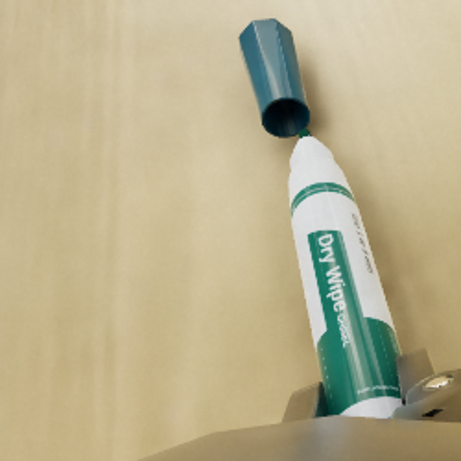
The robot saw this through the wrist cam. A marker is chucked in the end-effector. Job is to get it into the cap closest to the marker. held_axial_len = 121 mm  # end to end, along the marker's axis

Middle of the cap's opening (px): [286, 118]
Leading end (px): [305, 134]
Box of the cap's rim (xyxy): [263, 99, 308, 136]
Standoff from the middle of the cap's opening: 6.5 mm
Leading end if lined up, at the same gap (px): [290, 133]
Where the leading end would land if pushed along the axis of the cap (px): [301, 119]
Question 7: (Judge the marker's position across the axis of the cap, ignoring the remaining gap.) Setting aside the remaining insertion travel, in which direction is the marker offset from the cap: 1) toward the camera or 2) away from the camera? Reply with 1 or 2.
2
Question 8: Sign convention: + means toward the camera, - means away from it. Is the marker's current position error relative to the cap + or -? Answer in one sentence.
The error is -.
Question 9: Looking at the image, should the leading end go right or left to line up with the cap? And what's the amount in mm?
Left, 4.2 mm
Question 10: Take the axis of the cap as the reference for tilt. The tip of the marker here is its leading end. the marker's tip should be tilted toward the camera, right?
yes
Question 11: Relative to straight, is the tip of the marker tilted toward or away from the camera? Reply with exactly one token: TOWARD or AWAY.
AWAY
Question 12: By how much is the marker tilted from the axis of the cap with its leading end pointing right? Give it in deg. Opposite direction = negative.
+1
